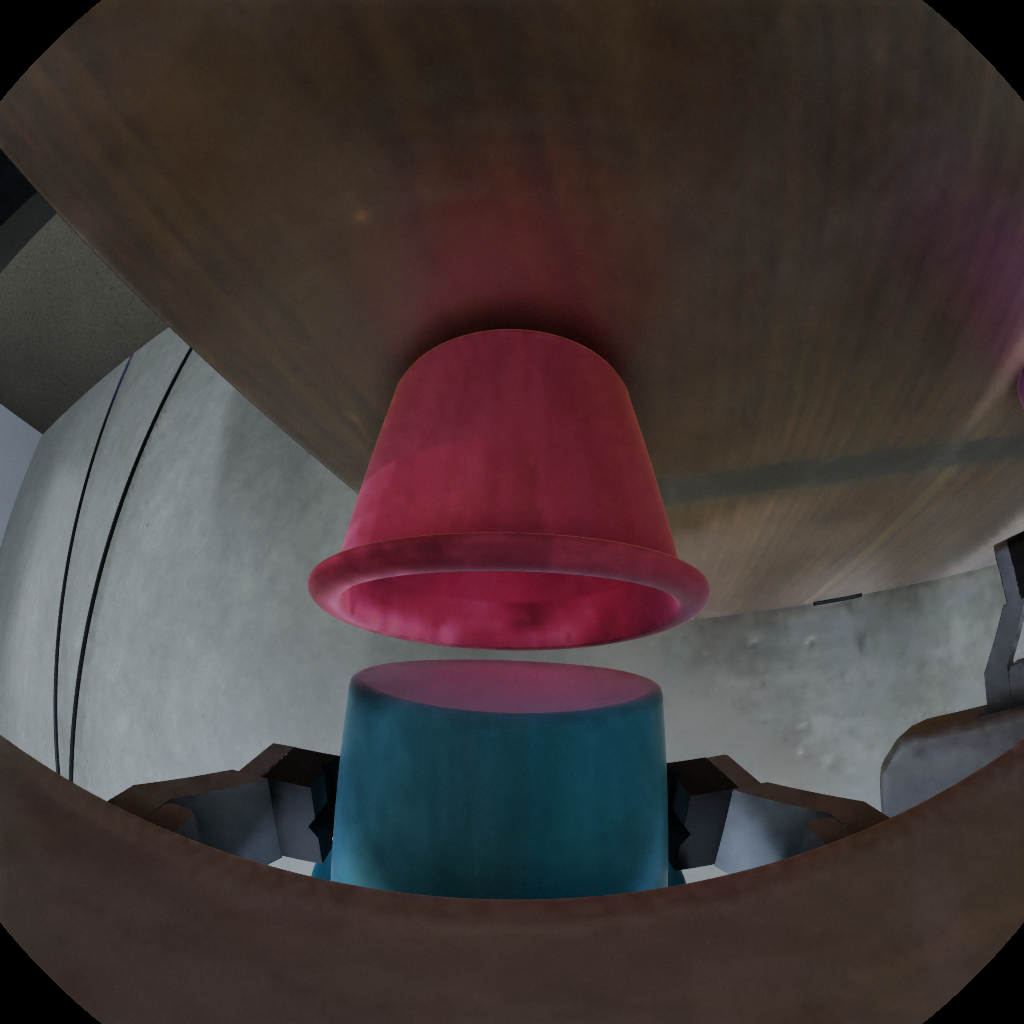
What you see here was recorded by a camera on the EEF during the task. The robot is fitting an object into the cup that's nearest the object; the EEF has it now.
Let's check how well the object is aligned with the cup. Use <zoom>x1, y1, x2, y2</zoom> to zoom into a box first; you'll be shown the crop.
<zoom>230, 400, 810, 980</zoom>
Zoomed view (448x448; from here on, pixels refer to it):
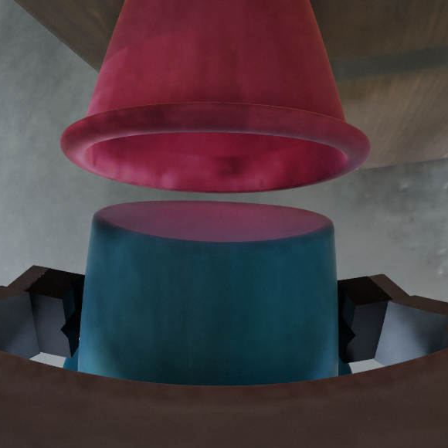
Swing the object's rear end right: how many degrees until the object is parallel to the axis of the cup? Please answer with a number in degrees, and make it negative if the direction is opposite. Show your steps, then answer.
Leading end at (213, 215)
30 mm back along its center line: (209, 325)
If it were straight, that would be at (211, 336)
The difference has a component of 2.1 px left
At about 4.16 px/mm, that's 2.1 / 4.16 = 0.5 mm
Its rear end leans asin(0.5 / 30) = 1° that way, so its leading end points right
Final answer: 1
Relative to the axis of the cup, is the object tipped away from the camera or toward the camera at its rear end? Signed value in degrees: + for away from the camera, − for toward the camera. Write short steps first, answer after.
If it were straight, the object would be seen about 85° from end-on
It's seen about 100° from end-on
Its rear end leans 100 - 85 = 15° away from the camera, so its leading end points toward the camera
Final answer: 15
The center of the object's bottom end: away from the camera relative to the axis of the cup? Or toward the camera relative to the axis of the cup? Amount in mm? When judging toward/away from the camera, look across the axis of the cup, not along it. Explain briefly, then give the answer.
Leading end at (213, 215), cup at (214, 173)
Gap along the axis ≈ 9.4 mm
Pushed straight in, it lands at (214, 176)
Its miss has a component of 3.8 px away from the camera
Scale that way ≈ 0.8 px/mm
Offset = 3.8 / 0.8 = 4.7 mm
Final answer: 4.7 mm away
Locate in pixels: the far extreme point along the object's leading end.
(214, 200)
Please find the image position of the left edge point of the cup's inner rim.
(89, 167)
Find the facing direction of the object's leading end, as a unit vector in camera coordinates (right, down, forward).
[0.03, -0.98, 0.20]
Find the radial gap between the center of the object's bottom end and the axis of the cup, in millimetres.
4.7
